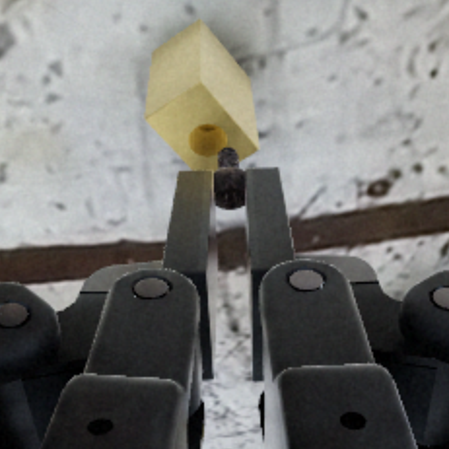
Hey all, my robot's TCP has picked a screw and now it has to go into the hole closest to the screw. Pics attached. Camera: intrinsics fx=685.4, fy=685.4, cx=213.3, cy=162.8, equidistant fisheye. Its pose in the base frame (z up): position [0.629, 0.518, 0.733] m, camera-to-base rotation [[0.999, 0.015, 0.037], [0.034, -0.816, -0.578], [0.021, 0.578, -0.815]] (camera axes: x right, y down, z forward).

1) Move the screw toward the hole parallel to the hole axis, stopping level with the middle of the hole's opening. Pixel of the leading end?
(226, 145)

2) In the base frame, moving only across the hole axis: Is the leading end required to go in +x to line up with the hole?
no

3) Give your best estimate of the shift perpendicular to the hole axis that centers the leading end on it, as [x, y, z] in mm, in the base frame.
[-4.1, 1.2, 0.0]

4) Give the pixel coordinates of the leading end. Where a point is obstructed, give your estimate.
(226, 149)

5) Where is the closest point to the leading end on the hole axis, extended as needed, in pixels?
(207, 144)

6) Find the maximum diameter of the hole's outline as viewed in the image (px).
39 px

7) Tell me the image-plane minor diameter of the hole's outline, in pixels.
32 px

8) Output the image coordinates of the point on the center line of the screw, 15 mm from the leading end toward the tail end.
(229, 189)

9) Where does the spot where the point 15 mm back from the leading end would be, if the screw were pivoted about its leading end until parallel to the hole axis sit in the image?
(229, 192)

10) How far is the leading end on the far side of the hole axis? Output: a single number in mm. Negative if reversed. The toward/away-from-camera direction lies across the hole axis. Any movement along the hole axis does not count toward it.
1.5

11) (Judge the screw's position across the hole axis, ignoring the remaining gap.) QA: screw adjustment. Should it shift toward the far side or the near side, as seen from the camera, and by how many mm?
Near side, 1.5 mm

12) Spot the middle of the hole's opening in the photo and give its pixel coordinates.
(207, 140)

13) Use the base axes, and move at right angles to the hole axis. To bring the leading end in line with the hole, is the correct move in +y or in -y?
+y

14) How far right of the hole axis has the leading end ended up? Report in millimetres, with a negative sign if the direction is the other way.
4.0

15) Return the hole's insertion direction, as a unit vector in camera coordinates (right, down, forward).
[-0.02, -0.58, 0.82]

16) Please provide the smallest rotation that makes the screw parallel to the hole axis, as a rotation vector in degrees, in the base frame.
[3, 0, 0]

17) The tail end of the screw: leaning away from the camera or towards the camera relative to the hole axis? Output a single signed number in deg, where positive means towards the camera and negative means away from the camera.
3.2

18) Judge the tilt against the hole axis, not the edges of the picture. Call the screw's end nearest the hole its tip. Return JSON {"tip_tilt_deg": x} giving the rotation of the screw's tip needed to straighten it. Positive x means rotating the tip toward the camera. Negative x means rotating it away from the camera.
{"tip_tilt_deg": 3.2}

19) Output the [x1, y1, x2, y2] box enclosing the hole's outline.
[188, 124, 227, 156]
